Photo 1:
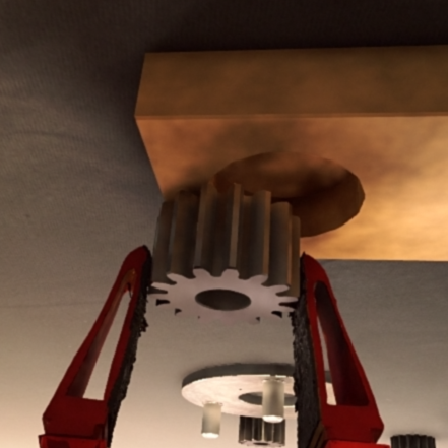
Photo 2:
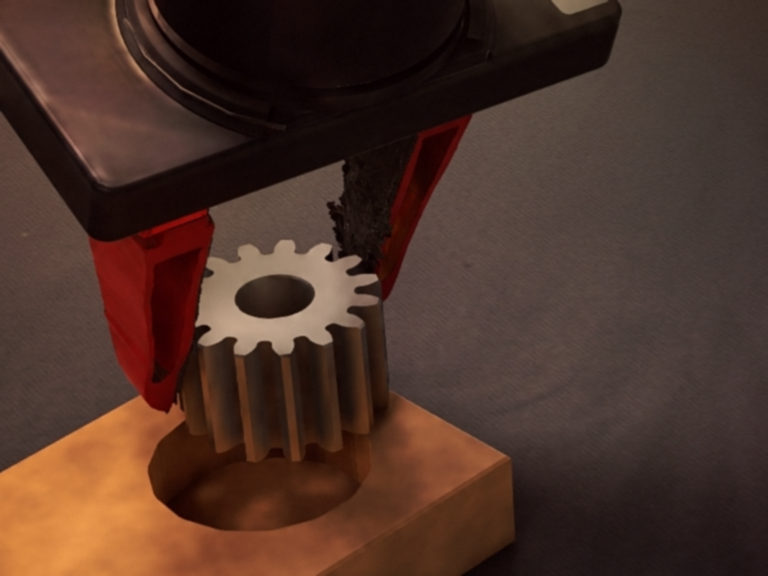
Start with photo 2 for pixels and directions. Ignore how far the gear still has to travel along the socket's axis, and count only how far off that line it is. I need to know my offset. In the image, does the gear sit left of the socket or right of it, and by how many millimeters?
Right of it, 6.3 mm
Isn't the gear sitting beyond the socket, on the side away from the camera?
Yes
